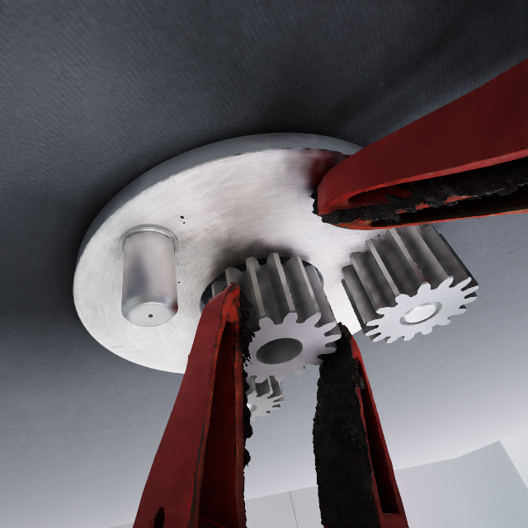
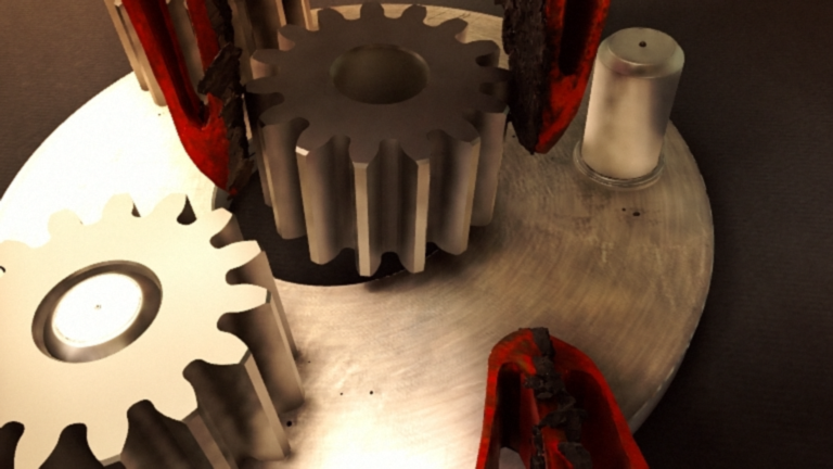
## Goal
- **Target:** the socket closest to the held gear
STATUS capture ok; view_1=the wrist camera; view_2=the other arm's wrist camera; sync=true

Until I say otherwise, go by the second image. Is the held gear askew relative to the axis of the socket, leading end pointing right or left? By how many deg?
left, 4 degrees

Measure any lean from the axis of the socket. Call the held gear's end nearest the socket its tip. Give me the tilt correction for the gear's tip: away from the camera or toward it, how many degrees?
Toward the camera, 3°

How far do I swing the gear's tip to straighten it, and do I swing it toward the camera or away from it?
3°, toward the camera

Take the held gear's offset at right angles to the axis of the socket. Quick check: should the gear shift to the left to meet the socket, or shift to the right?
It should shift to the left.

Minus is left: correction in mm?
-7.0 mm

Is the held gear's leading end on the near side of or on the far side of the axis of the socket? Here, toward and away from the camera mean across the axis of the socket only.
near side

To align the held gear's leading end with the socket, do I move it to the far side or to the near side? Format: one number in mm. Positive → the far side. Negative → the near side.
+7.3

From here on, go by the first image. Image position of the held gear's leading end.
[265, 293]

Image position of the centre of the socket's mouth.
[263, 299]

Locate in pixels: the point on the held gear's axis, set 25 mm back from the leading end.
[279, 351]

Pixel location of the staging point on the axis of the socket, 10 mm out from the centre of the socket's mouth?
[268, 320]

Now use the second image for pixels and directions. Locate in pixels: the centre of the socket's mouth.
[343, 182]

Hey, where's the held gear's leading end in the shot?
[381, 186]

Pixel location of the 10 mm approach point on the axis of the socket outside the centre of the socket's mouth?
[336, 143]

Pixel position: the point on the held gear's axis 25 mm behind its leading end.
[380, 74]

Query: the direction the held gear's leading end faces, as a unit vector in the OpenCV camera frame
[-0.03, 0.65, 0.76]

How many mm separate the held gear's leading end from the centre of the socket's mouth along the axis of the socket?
4.4 mm

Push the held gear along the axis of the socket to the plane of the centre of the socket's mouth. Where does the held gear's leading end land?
[383, 203]

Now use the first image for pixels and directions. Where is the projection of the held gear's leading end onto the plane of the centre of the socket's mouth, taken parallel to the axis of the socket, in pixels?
[262, 284]
